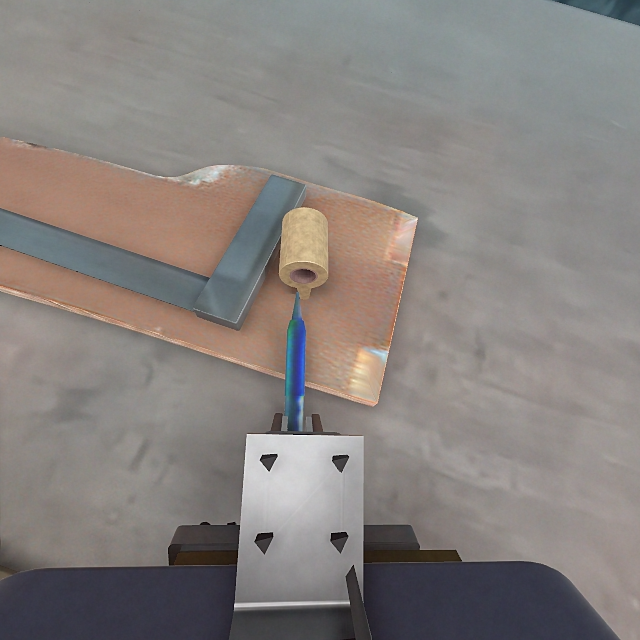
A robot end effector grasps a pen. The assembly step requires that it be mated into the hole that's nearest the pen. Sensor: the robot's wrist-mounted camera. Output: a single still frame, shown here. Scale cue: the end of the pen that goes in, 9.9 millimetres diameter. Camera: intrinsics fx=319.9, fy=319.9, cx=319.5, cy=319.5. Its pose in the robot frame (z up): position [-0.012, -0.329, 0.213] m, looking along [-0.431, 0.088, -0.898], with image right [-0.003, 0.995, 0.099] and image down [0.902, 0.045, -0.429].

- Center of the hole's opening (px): [303, 276]
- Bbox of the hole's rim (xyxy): [291, 269, 315, 282]
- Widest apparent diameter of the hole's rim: 25 px
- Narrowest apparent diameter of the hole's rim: 14 px
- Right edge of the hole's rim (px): [315, 276]
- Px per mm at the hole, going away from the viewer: 0.9
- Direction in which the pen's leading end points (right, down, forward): [0.01, -0.97, 0.23]
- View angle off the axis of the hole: 56.7 deg
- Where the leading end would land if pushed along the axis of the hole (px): [298, 278]
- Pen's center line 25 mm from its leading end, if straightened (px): [296, 328]

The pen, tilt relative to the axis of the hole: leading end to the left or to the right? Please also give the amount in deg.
0.3 deg left

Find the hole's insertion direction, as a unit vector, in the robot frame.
[-1.00, 0.00, 0.00]

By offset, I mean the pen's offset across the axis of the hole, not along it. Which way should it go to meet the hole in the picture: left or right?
Right

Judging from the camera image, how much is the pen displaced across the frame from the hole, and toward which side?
3.4 mm toward the left

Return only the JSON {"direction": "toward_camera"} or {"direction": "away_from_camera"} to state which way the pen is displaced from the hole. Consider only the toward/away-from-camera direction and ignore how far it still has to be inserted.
{"direction": "away_from_camera"}

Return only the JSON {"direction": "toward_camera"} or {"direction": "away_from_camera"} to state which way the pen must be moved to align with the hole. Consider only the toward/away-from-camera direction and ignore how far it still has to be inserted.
{"direction": "toward_camera"}

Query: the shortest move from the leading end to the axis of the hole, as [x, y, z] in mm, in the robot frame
[0.0, 3.3, 3.2]

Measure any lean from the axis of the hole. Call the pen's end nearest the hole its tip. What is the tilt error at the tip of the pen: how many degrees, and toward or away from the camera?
12.3° toward the camera

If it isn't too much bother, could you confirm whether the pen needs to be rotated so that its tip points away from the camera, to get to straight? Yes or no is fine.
Yes
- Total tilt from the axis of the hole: 12.3 deg
